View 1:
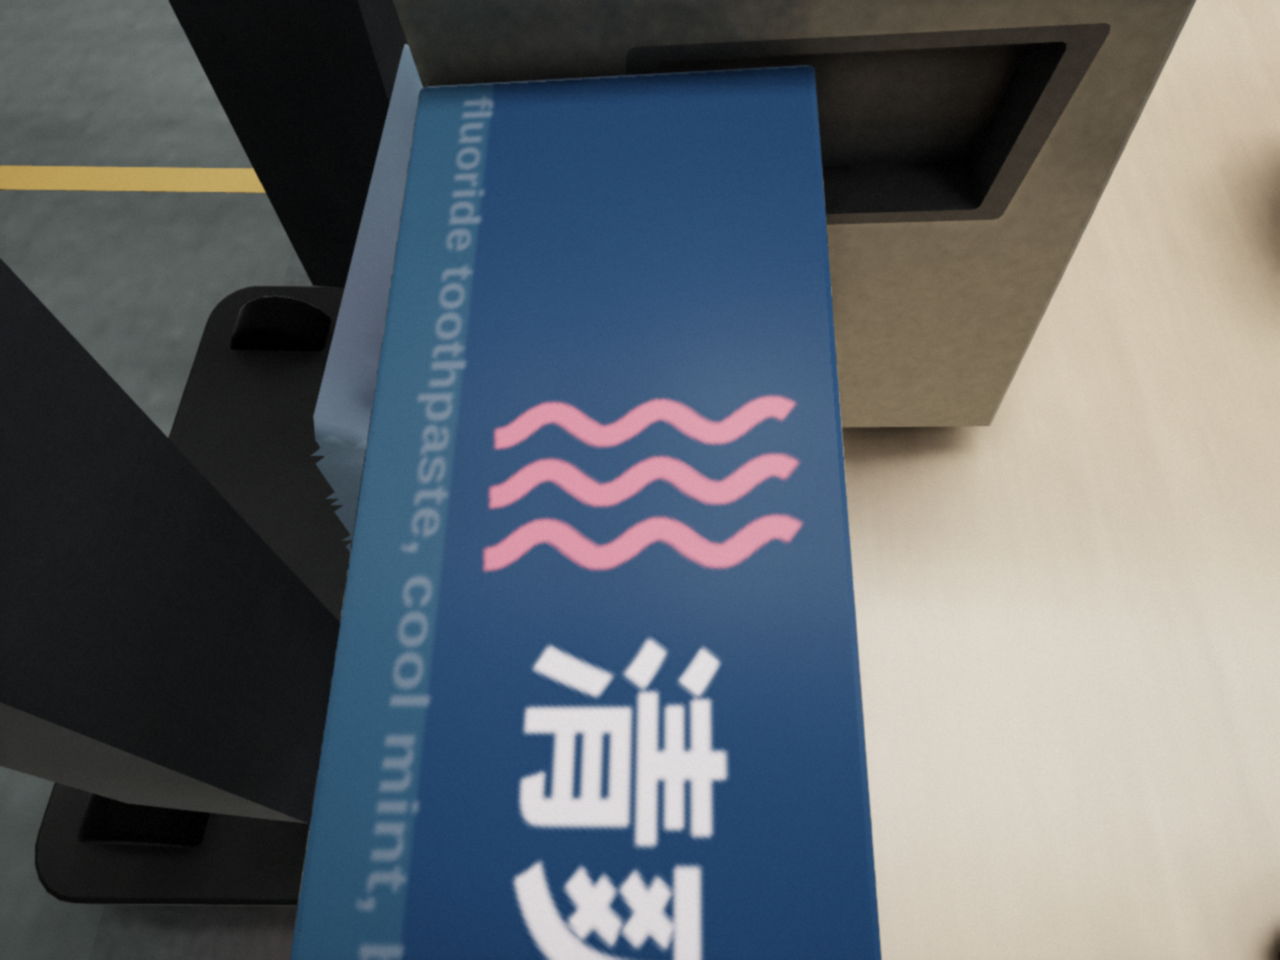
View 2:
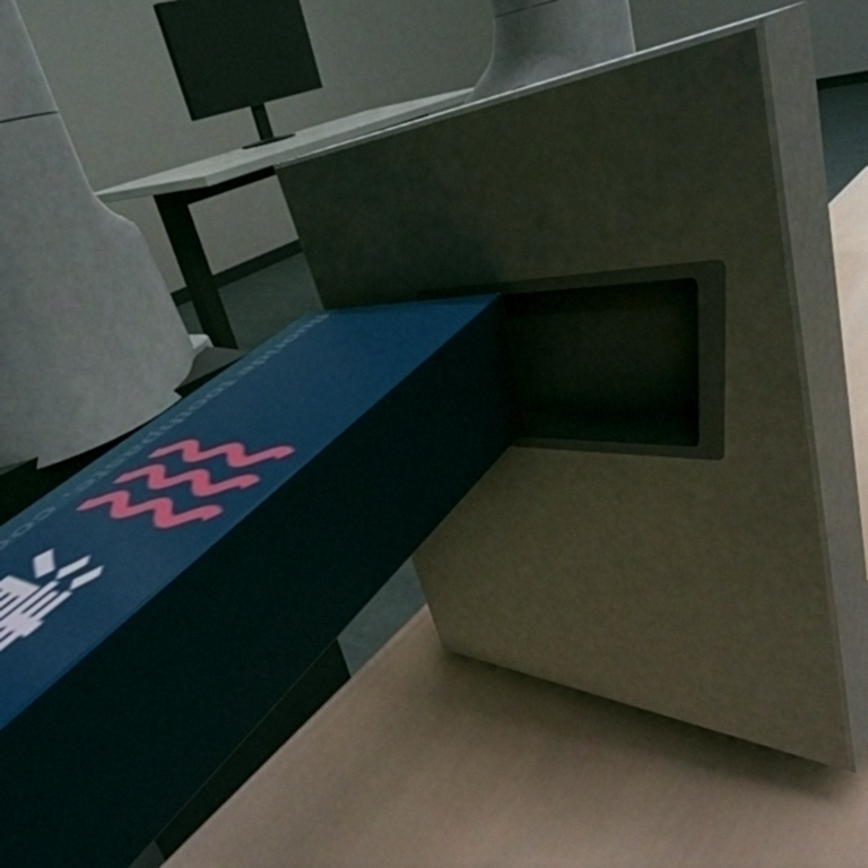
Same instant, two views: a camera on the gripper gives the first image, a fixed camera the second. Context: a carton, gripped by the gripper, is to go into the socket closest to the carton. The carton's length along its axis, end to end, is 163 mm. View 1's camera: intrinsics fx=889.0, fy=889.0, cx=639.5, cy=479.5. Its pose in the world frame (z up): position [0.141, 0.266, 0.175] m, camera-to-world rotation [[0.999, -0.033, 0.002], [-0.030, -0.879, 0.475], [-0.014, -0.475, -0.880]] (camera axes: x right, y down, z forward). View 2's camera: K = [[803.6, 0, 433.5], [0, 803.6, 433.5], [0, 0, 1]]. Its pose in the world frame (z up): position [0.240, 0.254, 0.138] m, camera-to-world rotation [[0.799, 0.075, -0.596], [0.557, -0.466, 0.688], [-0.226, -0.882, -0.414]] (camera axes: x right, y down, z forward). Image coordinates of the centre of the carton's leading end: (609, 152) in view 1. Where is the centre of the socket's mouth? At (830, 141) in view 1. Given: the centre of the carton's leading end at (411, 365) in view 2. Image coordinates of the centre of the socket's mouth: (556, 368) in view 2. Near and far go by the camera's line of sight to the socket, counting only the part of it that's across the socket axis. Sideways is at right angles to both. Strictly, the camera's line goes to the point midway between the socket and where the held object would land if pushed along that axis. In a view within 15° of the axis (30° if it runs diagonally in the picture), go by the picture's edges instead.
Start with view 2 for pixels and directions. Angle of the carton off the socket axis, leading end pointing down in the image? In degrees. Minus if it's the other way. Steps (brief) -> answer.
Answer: Leading end at (411, 365)
50 mm back along its center line: (229, 512)
If it were straight, that would be at (216, 490)
The difference has a component of 25.5 px down in the image
At about 6.16 px/mm, that's 25.5 / 6.16 = 4.1 mm
Its rear end leans asin(4.1 / 50) = 5° that way, so its leading end points up in the image
Answer: -5
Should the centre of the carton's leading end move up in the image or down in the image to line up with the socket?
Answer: Down
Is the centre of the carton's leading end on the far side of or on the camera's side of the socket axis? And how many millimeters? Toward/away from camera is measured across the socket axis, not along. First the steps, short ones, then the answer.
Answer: View 2: leading end at (411, 365), socket at (556, 368)
View 1: leading end at (609, 152), socket at (830, 141)
Let g be the gap along the axis, d the offset away from view 2's camera, and s the offset downward in view 2
s ≈ -16.1 mm
In view 2 it looks 22.1 mm out along the axis: 0.65 g + 0.76 d + 0.06 s = 22.1
In view 1 it looks -31.2 mm across the axis (right is positive): -0.96 d + 0.28 s = -31.2
Solving: g = 3.0 mm, d = 27.8 mm
Answer: Far side, 27.8 mm
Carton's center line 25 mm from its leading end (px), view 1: (601, 295)
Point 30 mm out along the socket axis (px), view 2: (455, 447)
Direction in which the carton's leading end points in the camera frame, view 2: [0.58, -0.53, 0.62]
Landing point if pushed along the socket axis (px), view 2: (421, 359)
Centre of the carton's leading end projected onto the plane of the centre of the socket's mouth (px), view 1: (610, 136)
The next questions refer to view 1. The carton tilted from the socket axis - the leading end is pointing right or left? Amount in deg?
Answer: Left, 1 deg
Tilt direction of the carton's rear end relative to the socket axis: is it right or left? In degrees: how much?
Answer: Right, 1 deg
